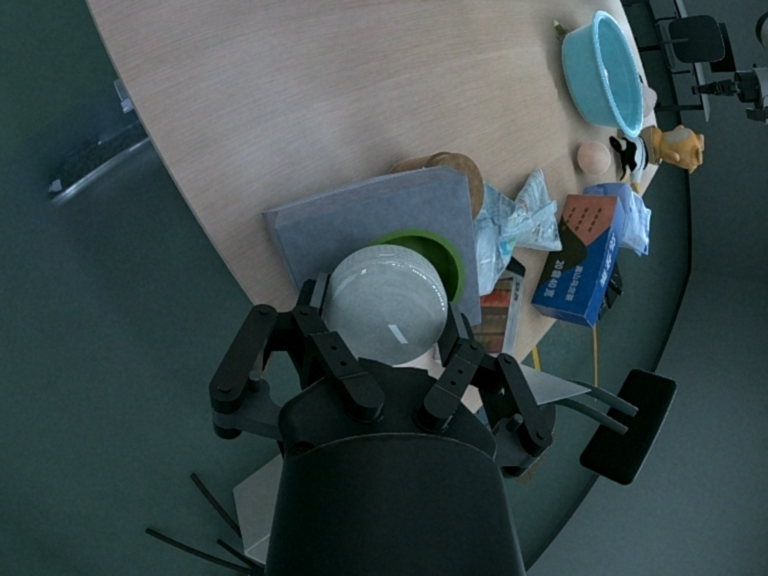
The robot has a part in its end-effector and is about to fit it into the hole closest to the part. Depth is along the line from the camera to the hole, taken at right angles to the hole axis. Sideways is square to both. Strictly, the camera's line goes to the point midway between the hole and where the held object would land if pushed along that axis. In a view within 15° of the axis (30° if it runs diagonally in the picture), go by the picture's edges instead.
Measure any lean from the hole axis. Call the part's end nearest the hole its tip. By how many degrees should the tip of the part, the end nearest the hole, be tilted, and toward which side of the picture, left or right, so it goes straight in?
8° to the left
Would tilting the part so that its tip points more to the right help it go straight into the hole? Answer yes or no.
no
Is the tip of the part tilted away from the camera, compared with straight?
Yes
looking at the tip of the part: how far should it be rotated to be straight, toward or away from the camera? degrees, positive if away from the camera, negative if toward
-6°
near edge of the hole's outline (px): (385, 241)
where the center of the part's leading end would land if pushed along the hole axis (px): (378, 283)
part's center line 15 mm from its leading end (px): (385, 312)
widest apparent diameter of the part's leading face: 116 px
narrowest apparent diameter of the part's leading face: 102 px
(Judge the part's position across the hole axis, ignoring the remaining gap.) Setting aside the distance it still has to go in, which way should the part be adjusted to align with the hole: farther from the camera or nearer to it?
Farther
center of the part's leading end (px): (385, 299)
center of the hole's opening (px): (406, 288)
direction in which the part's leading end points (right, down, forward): [-0.03, -0.45, 0.89]
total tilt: 10°
